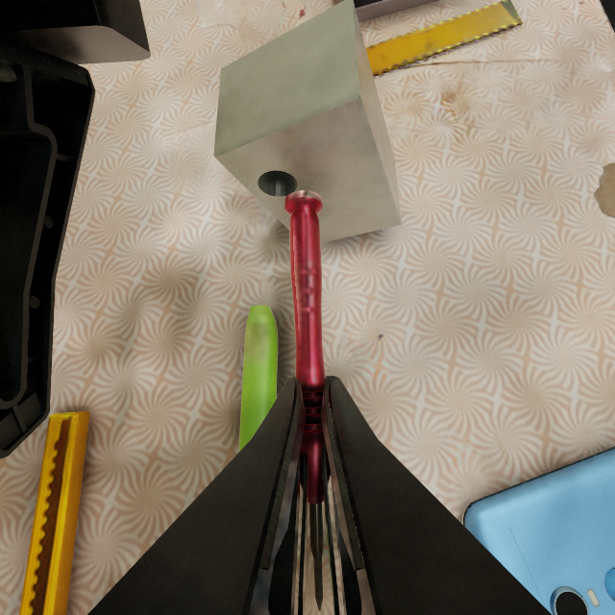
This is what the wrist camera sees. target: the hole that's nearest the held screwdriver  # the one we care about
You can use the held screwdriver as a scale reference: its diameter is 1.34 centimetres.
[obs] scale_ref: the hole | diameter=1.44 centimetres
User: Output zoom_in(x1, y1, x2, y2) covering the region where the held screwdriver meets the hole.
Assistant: zoom_in(210, 70, 420, 280)
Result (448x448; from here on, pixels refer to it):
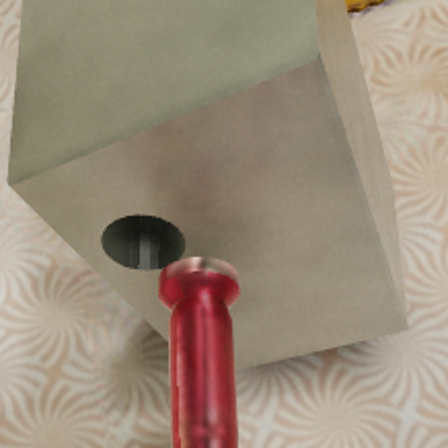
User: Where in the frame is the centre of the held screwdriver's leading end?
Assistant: (198, 275)
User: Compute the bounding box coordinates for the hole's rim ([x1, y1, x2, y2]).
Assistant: [101, 214, 185, 270]
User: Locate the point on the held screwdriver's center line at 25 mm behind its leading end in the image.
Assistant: (204, 417)
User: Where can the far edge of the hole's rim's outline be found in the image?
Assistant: (145, 270)
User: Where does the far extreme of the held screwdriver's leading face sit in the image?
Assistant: (196, 297)
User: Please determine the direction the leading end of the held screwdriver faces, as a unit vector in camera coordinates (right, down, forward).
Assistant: [-0.04, -0.97, 0.23]
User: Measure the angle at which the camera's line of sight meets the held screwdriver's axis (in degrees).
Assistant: 57°
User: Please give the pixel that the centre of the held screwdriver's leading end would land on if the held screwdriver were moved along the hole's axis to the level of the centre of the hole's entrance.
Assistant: (198, 234)
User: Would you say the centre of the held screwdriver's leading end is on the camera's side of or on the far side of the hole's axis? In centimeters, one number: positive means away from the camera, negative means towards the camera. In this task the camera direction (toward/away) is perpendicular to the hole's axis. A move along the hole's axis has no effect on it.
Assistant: -0.29
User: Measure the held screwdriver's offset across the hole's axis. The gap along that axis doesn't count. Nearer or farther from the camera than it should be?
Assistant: nearer
